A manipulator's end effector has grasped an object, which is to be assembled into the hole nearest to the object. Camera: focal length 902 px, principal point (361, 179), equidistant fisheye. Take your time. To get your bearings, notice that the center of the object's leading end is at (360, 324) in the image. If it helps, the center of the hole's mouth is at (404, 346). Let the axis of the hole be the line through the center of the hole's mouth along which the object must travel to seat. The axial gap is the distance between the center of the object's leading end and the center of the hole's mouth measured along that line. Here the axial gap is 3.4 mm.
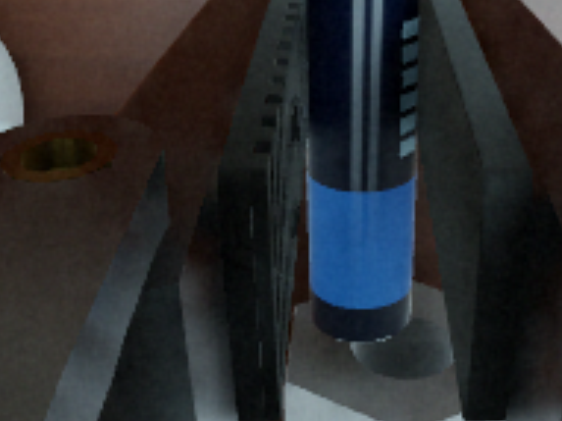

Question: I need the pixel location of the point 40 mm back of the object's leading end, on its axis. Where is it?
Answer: (362, 52)
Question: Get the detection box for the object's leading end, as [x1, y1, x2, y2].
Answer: [314, 300, 406, 351]
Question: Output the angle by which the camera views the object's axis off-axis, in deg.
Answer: 55.3°
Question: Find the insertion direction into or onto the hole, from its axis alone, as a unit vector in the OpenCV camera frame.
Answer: [-0.04, 0.89, 0.44]
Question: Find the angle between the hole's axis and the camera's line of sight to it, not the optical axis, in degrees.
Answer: 53.3°
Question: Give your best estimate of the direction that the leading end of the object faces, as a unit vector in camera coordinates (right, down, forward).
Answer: [-0.01, 0.90, 0.43]
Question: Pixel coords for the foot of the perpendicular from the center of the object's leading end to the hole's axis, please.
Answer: (405, 326)
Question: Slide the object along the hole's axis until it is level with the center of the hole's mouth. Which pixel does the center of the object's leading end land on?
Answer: (359, 344)
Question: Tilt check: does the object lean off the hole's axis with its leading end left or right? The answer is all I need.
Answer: Right
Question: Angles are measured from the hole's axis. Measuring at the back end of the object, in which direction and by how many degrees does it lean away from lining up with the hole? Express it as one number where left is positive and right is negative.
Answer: +2.2°
